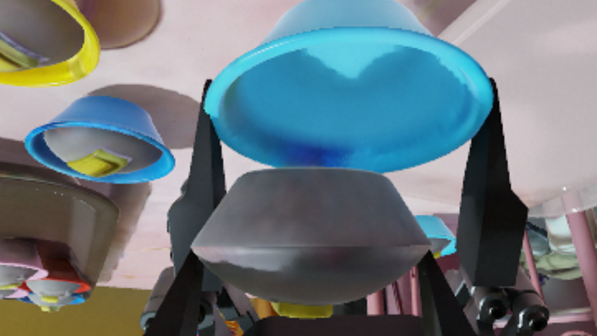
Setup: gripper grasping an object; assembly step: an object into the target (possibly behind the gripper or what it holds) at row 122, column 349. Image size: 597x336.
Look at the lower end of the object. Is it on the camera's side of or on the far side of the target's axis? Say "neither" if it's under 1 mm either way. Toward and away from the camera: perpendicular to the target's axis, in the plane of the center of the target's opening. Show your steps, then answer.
Leading end at [314, 176], target at [349, 122]
Gap along the axis ≈ 12.6 mm
Pushed straight in, it lands at [314, 135]
Its miss has a component of 12.2 px away from the camera
Scale that way ≈ 1.69 px/mm
Offset = 12.2 / 1.69 = 7.2 mm
=> far side

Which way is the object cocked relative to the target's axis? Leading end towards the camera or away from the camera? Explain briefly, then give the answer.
If it were straight, the object would be seen about 67° from end-on
It's seen about 83° from end-on
Its tail end leans 83 - 67 = 16° away from the camera, so its leading end points towards the camera
=> towards

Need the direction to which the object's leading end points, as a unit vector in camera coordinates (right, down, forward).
[0.01, -0.98, 0.19]

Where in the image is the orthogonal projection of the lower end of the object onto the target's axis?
[351, 164]
